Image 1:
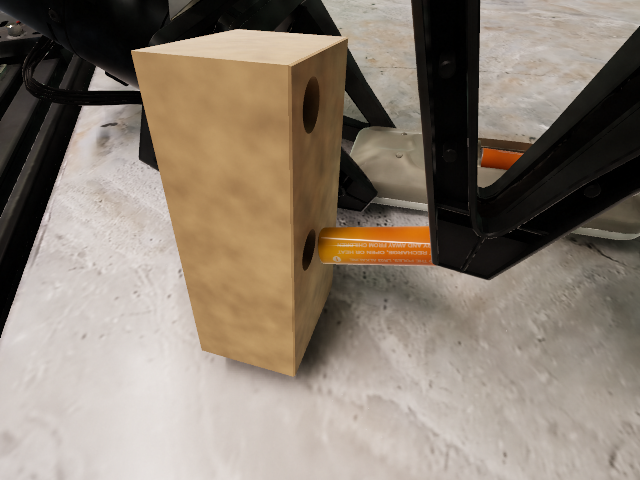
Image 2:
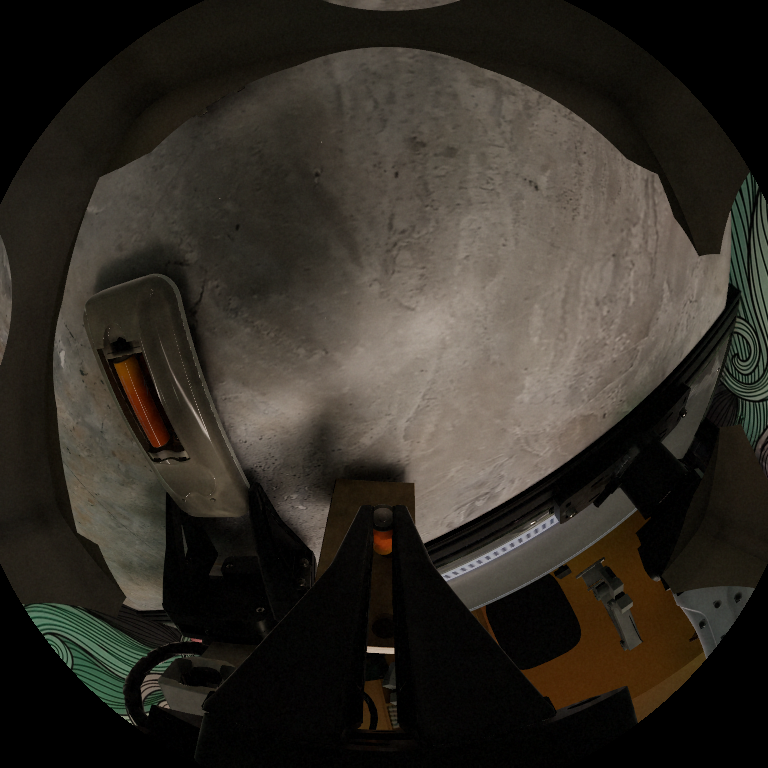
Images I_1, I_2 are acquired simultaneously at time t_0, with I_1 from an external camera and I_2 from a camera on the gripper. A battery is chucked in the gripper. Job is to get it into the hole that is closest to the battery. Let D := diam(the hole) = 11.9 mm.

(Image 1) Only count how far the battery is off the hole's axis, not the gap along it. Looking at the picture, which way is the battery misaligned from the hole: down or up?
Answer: Up
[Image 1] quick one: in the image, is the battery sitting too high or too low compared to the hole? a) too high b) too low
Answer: a
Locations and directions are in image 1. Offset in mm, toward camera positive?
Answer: -2 mm
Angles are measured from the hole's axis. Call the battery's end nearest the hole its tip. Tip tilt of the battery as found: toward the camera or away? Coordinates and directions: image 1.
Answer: As found, the tip is tilted 8° away from the camera.
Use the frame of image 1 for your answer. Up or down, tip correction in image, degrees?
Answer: Up 10°
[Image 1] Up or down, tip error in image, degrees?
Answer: Down 10°
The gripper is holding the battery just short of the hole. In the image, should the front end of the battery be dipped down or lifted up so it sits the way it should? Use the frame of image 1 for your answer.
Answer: up
